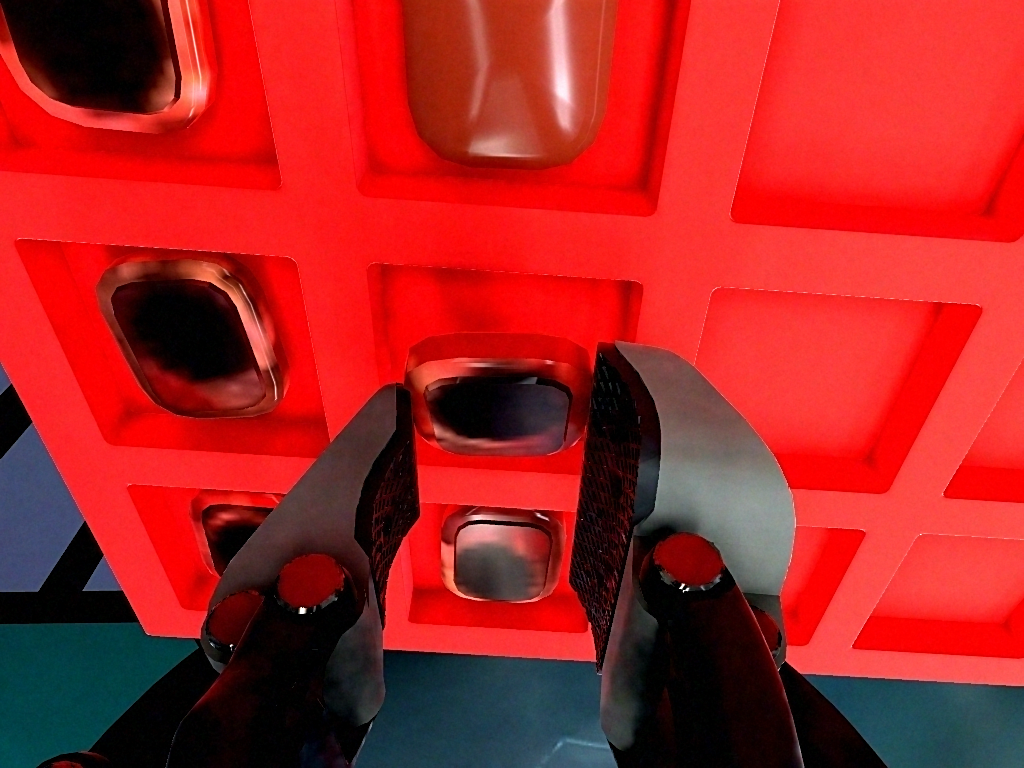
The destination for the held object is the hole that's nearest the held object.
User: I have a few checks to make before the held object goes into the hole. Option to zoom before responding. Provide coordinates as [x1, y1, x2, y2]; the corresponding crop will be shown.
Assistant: [130, 50, 690, 610]
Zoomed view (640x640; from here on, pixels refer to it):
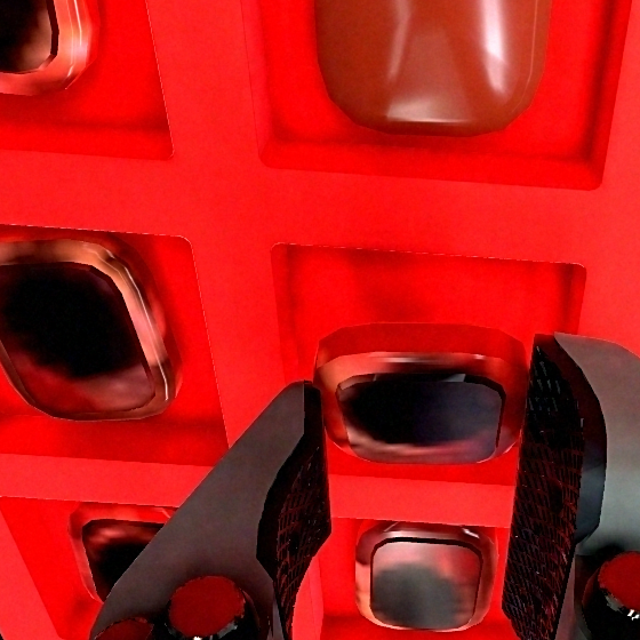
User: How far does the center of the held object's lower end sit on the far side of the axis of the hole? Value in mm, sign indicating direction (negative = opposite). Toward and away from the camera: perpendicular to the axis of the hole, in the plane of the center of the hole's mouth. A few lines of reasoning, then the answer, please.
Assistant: Leading end at (423, 374), hole at (426, 380)
Gap along the axis ≈ 9.8 mm
Pushed straight in, it lands at (425, 340)
Its miss has a component of 39.9 px to the near side
Scale that way ≈ 4.5 px/mm
Offset = 39.9 / 4.5 = 8.9 mm
Final answer: -8.9
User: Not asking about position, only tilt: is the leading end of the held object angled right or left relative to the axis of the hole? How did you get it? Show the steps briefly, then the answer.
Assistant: Leading end at (423, 374)
10 mm back along its center line: (421, 430)
If it were straight, that would be at (420, 414)
The difference has a component of 1.9 px right
At about 6.37 px/mm, that's 1.9 / 6.37 = 0.3 mm
Its tail end leans asin(0.3 / 10) = 2° that way, so its leading end points left
Final answer: Left
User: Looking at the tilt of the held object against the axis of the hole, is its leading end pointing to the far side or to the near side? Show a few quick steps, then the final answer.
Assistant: Leading end at (423, 374)
10 mm back along its center line: (421, 430)
If it were straight, that would be at (420, 414)
The difference has a component of 19.7 px to the far side
At about 4.8 px/mm, that's 19.7 / 4.8 = 4.1 mm
Its tail end leans asin(4.1 / 10) = 24° that way, so its leading end points to the near side
Final answer: Near side
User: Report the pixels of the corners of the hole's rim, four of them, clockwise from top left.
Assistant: (269, 244), (593, 258), (551, 488), (293, 477)
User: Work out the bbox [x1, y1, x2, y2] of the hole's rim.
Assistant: [269, 244, 593, 488]
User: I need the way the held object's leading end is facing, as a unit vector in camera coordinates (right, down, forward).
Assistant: [0.01, -0.89, 0.46]
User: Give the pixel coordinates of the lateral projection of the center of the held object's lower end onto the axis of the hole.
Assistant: (424, 415)
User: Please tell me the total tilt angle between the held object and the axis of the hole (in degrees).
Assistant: 24°
